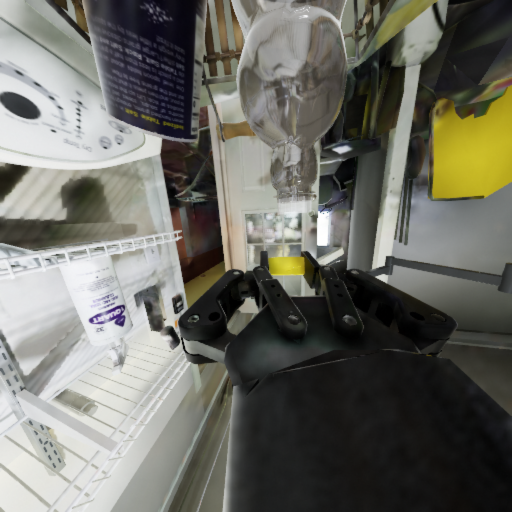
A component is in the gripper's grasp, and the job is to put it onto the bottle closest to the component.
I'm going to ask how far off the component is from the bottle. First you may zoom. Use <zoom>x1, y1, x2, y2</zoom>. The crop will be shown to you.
<zoom>250, 190, 350, 290</zoom>
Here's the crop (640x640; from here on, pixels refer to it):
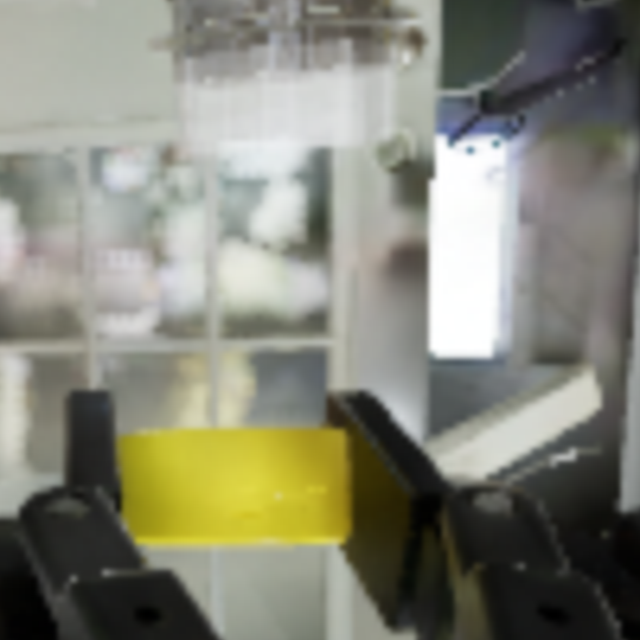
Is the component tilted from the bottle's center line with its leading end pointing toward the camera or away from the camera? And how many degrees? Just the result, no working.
18.0 degrees away
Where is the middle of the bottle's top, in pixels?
(280, 151)
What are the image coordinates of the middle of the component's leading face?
(229, 434)
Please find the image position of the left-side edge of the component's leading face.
(117, 437)
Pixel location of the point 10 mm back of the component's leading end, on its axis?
(231, 500)
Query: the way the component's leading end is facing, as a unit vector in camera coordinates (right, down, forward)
[-0.02, -1.00, 0.07]
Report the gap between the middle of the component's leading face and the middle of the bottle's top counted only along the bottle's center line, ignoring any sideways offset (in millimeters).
41
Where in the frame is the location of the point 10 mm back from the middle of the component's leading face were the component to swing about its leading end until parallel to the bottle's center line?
(230, 496)
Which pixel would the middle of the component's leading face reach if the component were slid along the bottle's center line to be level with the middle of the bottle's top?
(225, 155)
